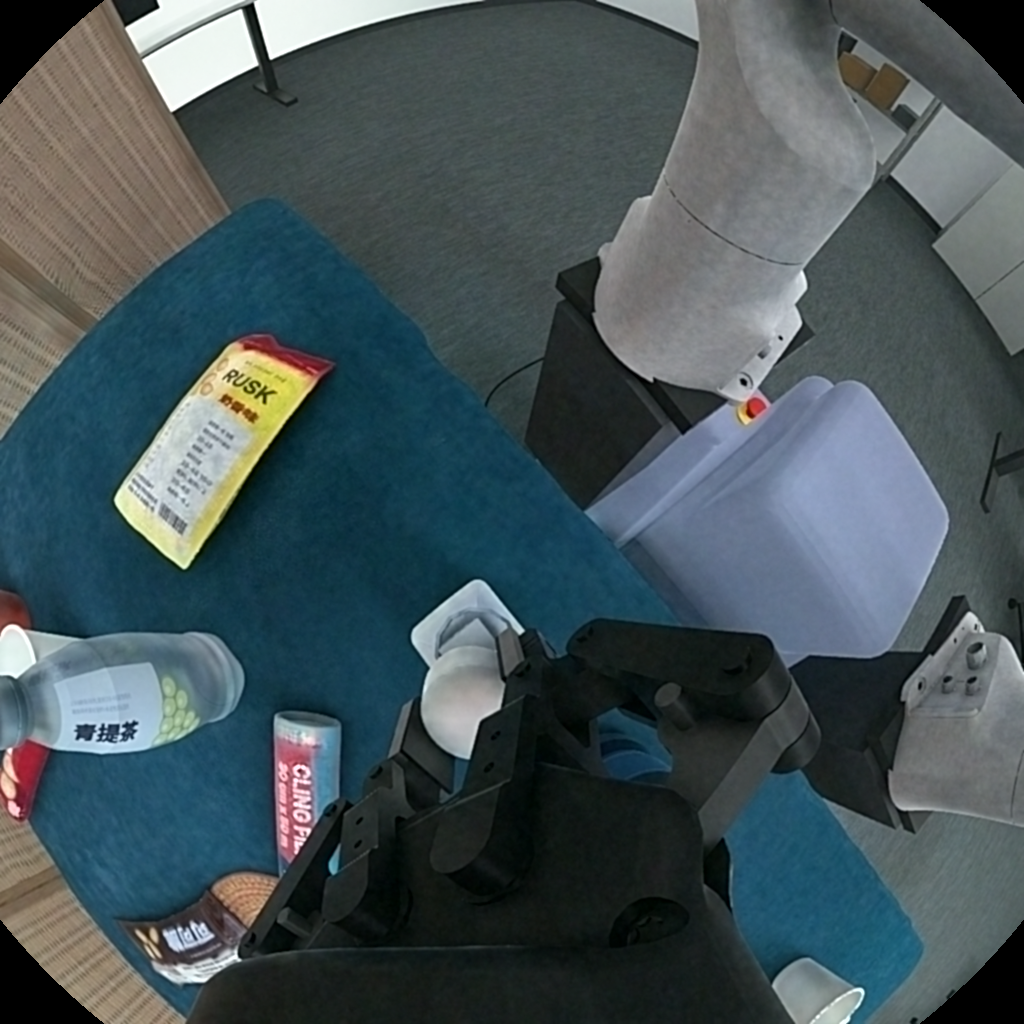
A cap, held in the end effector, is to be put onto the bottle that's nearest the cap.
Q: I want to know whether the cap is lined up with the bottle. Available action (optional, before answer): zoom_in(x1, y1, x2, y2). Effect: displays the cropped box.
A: zoom_in(340, 530, 620, 810)
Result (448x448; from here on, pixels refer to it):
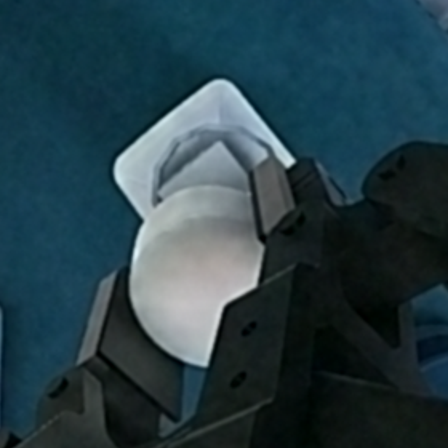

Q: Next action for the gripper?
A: Tilt the cap's tail end 19° toward the top of the picture, pivoting on its leading end. Move the cap 1 mm to the right and 14 mm toward the top of the picture. Then slide it straight on.
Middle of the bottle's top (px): (218, 191)
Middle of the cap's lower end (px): (215, 260)
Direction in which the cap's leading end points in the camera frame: [-0.09, -0.11, 0.99]
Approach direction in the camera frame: [-0.06, 0.22, 0.97]

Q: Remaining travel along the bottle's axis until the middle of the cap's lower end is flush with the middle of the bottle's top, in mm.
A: Hard to tell from nearly end-on: roughly 10 to 28 mm. A side view would help.
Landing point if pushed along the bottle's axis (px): (216, 251)
